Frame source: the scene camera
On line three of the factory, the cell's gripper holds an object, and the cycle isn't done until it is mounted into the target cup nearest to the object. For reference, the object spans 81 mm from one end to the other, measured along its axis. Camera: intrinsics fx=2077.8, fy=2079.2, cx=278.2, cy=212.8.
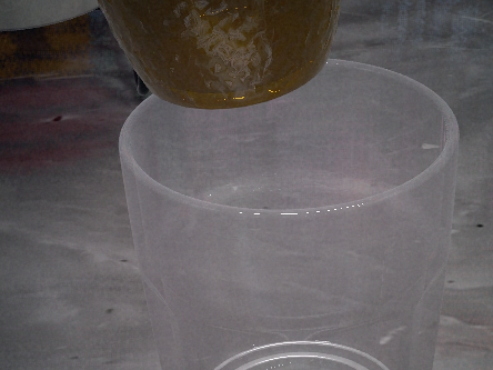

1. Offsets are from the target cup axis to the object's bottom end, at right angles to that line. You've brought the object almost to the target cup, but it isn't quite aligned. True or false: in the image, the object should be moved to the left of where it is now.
False
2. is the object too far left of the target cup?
yes
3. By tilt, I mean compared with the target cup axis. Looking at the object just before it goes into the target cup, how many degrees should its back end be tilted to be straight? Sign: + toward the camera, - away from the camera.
-3°
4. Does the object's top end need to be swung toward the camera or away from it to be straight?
The top end needs to be swung away from the camera.
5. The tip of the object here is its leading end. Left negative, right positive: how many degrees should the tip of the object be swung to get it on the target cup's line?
-6°
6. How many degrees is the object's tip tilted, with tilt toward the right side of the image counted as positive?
6°
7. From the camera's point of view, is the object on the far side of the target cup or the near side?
The far side
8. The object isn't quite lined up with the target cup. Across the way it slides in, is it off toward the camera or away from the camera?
away
